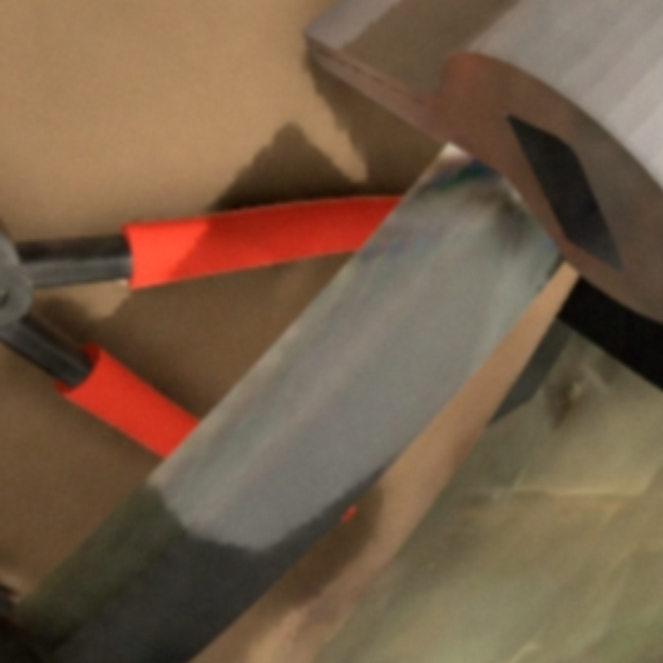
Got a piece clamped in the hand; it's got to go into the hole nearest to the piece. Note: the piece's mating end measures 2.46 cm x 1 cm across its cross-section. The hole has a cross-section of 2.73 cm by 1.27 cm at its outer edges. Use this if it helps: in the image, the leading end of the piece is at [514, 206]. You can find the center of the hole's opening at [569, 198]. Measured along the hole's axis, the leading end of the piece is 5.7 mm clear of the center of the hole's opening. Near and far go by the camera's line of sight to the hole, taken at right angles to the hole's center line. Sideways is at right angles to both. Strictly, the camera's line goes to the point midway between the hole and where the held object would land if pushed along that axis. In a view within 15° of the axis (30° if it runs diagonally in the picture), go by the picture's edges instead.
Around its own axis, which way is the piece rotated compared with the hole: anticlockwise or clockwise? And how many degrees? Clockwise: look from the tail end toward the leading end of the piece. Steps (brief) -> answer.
Across its leading end, its midline runs from [487, 190] to [541, 222]
Matched to the hole, that would run from [489, 192] to [540, 220]
So it's rolled about 6° clockwise
So: Clockwise, 6°

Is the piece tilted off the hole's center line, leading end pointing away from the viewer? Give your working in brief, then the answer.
If it were straight, the piece would be seen about 75° from end-on
It's seen about 80° from end-on
Its tail end leans 80 - 75 = 5° away from the viewer, so its leading end points toward the viewer
So: No

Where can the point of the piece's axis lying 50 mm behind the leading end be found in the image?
[257, 496]

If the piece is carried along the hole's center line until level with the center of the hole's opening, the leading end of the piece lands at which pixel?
[544, 177]

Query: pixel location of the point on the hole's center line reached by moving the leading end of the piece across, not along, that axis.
[539, 228]
